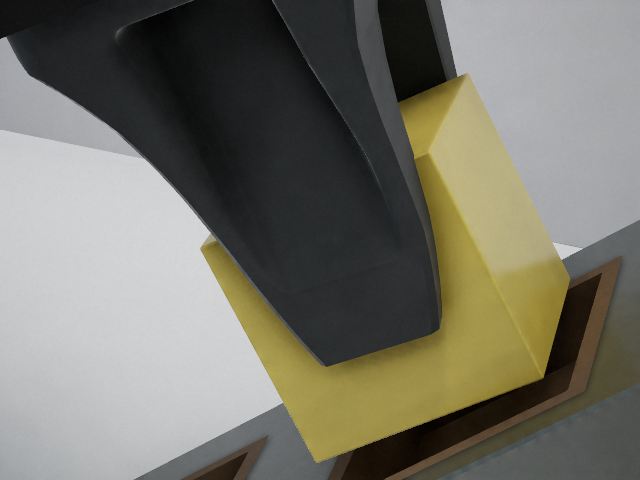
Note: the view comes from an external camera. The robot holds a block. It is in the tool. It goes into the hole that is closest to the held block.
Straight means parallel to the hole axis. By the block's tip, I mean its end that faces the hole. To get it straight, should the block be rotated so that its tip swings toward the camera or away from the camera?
Toward the camera
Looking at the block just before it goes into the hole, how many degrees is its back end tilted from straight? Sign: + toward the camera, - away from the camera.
+2°
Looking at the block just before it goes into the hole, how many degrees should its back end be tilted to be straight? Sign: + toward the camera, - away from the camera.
-2°
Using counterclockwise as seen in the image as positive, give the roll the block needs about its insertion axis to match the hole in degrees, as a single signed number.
-2
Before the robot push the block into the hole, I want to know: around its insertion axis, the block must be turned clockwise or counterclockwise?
Clockwise
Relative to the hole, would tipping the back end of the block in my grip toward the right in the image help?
No
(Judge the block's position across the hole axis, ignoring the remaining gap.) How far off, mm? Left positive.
1.4 mm
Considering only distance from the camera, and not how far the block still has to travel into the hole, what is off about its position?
It is too far from the camera
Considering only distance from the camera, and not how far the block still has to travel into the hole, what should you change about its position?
Move it closer to the camera
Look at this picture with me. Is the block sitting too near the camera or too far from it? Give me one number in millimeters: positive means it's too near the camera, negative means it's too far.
-2.5 mm
